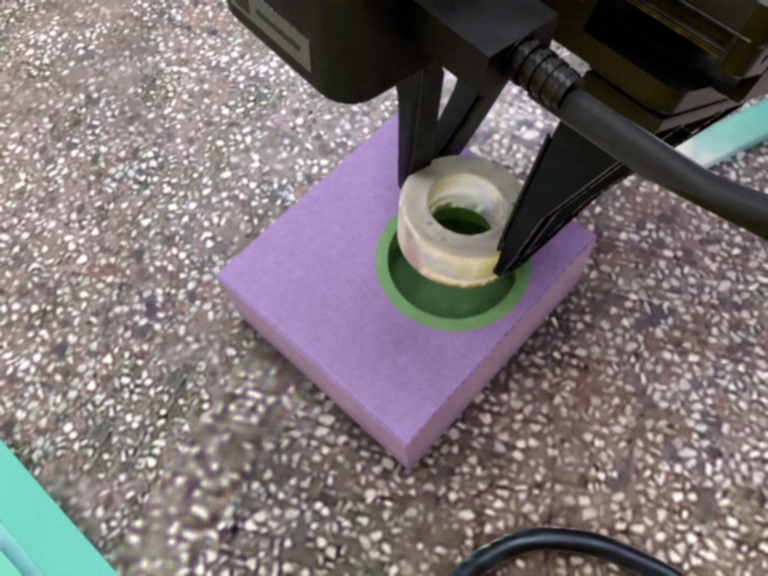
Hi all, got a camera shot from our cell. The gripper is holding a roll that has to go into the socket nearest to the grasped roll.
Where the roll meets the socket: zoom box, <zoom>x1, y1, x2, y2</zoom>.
<zoom>310, 100, 580, 370</zoom>
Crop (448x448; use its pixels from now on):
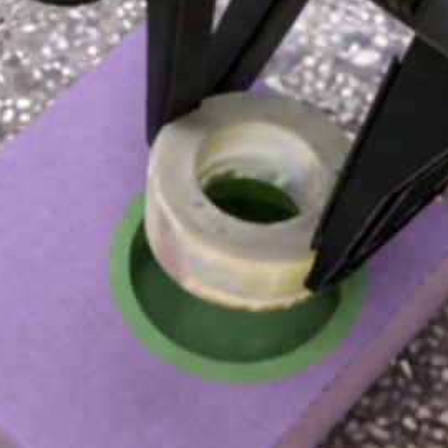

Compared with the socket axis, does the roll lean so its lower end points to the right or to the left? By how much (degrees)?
5 deg left

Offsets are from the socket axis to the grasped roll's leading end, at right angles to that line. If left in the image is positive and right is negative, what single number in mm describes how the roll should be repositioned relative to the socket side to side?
+1.7 mm

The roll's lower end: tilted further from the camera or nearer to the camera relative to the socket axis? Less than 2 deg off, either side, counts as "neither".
nearer

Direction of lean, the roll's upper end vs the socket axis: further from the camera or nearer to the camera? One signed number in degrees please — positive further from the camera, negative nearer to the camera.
6

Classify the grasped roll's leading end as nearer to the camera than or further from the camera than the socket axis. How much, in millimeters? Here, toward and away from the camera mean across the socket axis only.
7.0 mm further

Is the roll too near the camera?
No
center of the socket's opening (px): (236, 262)
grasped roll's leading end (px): (246, 225)
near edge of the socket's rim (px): (231, 363)
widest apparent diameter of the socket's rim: 218 px
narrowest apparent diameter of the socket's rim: 191 px
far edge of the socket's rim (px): (241, 170)
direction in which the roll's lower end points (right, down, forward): [-0.03, 0.52, 0.85]
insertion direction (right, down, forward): [0.07, 0.44, 0.89]
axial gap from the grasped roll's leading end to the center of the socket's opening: 3.1 mm
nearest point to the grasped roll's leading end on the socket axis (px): (236, 255)
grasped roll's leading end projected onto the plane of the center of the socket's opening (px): (246, 233)
